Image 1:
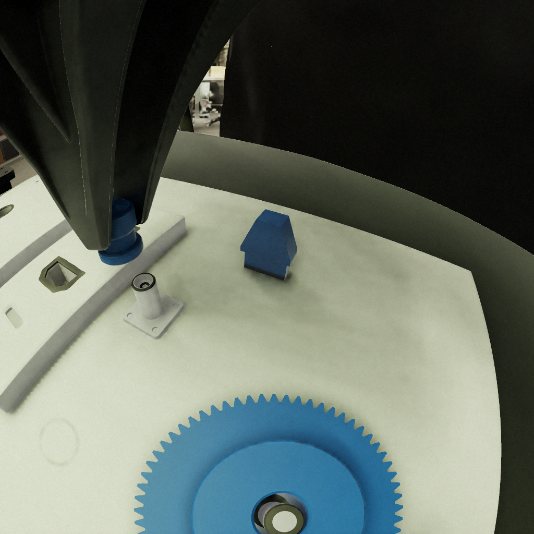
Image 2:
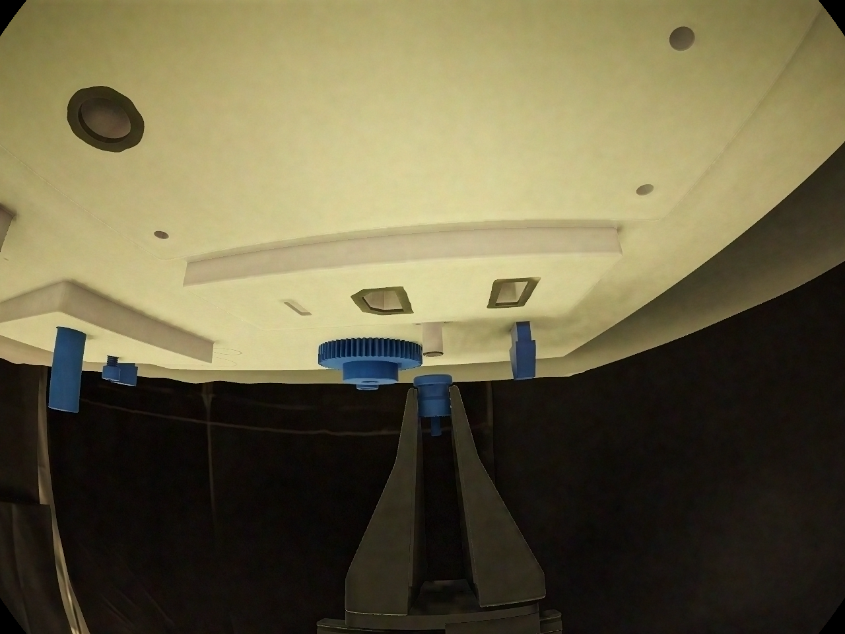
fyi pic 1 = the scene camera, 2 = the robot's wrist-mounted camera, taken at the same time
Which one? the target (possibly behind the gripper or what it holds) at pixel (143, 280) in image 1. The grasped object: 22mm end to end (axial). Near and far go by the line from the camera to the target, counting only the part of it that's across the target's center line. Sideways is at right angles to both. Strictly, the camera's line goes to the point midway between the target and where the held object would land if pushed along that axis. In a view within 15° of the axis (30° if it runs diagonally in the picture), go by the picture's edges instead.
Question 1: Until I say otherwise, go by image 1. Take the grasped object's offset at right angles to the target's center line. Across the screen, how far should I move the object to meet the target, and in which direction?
4.0 mm to the right
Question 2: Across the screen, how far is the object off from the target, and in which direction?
4.0 mm to the left
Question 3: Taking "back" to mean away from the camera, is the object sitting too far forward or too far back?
too far back
